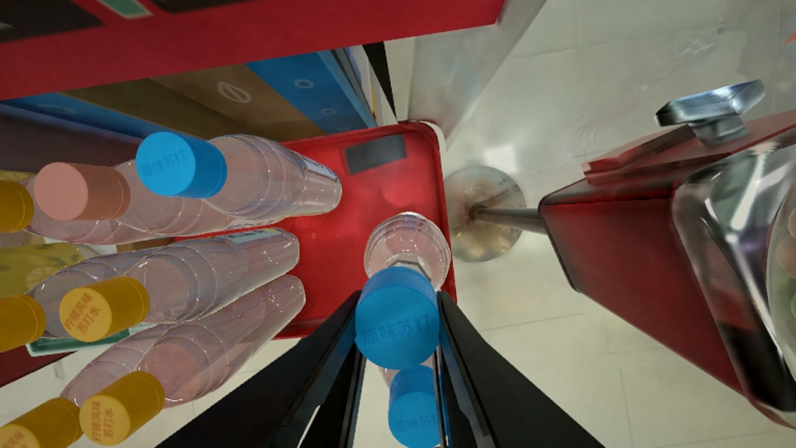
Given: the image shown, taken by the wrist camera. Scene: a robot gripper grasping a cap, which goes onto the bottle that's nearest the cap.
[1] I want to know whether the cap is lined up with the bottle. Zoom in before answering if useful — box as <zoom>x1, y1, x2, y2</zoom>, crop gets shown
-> <zoom>310, 220, 450, 360</zoom>
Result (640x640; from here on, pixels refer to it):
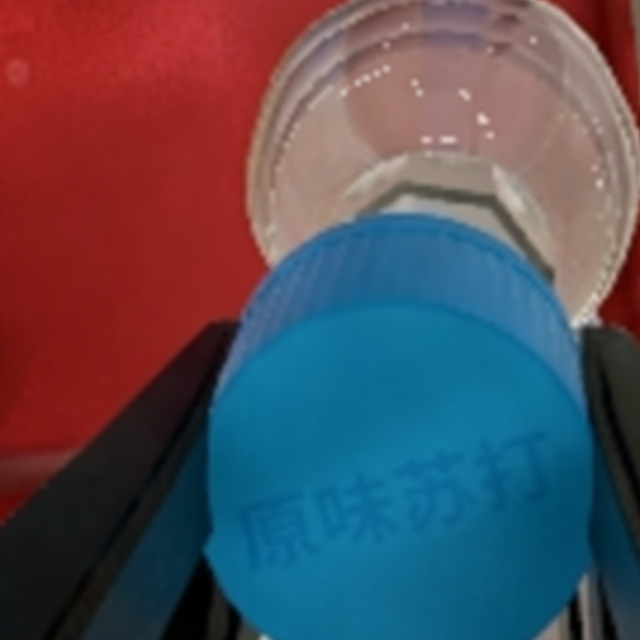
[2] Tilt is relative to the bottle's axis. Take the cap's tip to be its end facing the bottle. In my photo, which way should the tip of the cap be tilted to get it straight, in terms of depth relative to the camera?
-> Away from the camera
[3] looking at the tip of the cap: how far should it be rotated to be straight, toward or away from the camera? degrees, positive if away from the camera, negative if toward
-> +2°
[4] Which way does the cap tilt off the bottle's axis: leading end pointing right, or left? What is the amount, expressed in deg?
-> 1° left
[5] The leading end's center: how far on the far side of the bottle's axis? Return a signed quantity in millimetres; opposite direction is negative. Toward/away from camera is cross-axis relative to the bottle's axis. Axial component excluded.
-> 2.5
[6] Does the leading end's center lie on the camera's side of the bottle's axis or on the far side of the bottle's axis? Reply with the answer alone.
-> Far side
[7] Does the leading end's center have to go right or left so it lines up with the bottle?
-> Right
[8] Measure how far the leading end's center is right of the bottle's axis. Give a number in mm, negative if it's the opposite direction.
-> -1.6
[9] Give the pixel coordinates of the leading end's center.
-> (405, 383)
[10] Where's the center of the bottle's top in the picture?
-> (431, 302)
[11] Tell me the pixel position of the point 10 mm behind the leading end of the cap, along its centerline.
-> (401, 438)
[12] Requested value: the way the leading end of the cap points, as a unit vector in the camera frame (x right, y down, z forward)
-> [0.03, -0.12, 0.99]
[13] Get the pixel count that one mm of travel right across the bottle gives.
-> 9.8
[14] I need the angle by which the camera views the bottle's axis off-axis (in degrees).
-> 18
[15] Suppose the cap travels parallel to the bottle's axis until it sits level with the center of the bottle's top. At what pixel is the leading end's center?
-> (413, 323)
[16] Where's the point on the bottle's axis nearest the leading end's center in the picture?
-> (426, 358)
